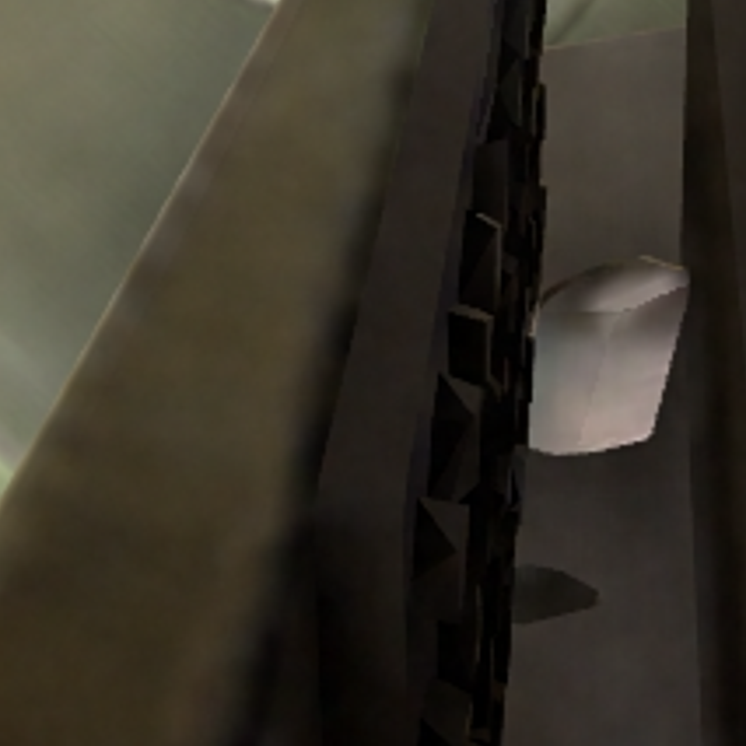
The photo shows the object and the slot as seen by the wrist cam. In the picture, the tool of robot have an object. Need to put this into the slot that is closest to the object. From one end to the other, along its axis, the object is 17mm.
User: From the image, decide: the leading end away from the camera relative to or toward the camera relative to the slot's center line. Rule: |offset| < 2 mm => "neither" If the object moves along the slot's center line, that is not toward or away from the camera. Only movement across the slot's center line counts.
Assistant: neither

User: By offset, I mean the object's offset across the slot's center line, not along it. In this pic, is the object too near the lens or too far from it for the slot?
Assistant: Too far

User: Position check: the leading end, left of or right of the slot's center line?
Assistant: right

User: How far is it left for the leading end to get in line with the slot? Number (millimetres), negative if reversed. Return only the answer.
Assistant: 0.7
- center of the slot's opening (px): [524, 594]
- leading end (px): [577, 442]
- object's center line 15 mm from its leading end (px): [617, 291]
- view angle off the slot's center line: 21.6°
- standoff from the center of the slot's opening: 16.3 mm
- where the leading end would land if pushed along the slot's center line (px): [543, 571]
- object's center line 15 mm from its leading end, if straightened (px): [616, 292]
